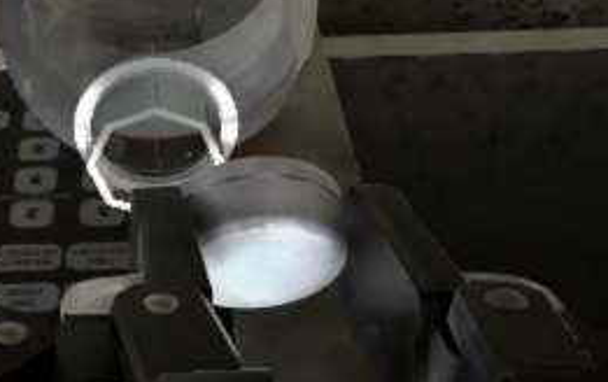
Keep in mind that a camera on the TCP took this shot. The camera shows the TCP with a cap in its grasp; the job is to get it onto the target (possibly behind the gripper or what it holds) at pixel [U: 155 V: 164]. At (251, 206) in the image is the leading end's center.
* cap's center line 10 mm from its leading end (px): (259, 259)
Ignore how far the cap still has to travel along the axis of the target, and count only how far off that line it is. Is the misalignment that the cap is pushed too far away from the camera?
Yes
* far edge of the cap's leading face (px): (251, 251)
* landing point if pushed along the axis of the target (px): (246, 168)
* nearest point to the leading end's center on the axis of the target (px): (156, 202)
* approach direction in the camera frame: [0.05, -0.63, 0.78]
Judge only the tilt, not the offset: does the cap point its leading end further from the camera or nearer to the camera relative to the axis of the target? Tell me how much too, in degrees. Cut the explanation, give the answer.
nearer, 17°
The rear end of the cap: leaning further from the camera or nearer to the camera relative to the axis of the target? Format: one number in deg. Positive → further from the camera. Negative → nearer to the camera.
17
